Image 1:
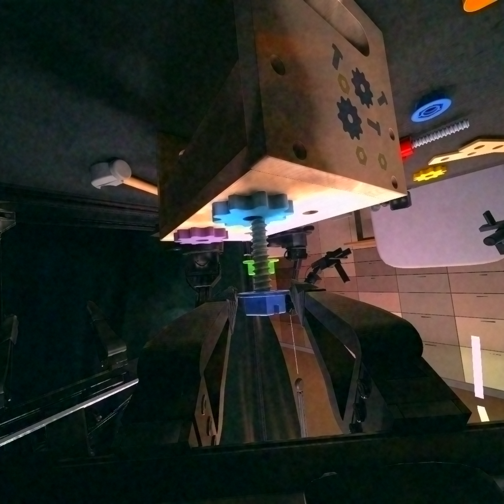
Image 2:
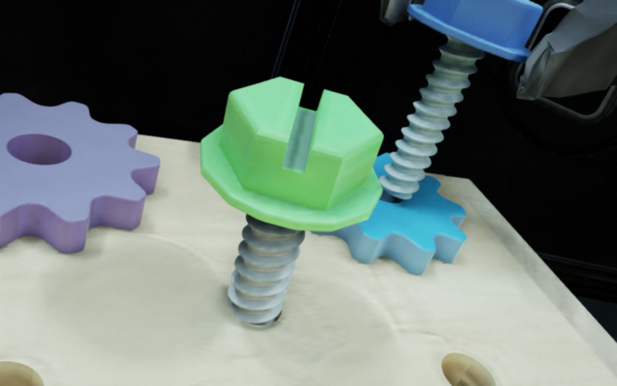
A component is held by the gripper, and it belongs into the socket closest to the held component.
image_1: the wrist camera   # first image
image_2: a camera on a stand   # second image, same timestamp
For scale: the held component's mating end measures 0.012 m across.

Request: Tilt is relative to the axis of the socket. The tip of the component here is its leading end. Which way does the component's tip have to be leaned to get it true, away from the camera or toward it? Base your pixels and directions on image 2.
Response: Away

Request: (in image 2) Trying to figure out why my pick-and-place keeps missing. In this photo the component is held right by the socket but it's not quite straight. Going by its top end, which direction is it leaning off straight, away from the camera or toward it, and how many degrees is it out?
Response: Away from the camera, 4.1°

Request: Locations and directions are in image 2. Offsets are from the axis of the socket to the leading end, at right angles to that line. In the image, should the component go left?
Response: Yes

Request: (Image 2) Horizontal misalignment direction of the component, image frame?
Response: right

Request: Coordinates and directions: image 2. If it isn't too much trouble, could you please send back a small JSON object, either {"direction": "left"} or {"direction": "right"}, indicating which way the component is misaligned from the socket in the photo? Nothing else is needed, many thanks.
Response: {"direction": "right"}
